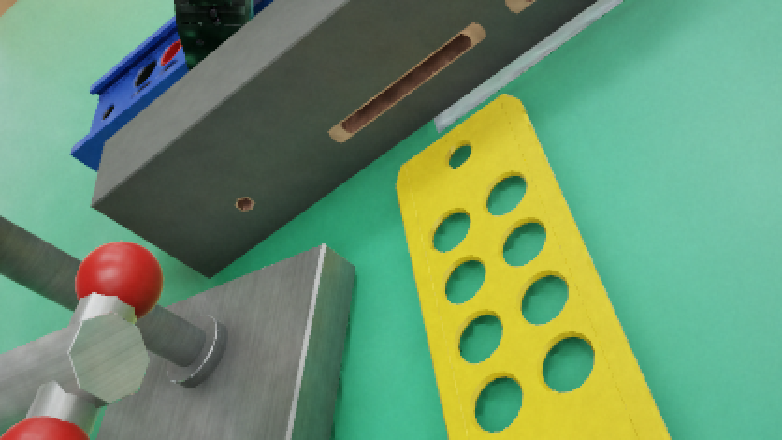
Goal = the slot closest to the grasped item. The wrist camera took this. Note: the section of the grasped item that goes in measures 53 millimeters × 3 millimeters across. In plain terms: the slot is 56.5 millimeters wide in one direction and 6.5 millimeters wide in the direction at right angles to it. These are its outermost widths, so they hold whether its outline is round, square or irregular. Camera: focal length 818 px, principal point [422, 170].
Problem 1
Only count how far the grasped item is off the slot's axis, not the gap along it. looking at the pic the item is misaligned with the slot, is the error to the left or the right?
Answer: to the right

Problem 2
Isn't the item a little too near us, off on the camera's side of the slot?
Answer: No

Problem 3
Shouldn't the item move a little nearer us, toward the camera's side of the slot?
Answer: Yes
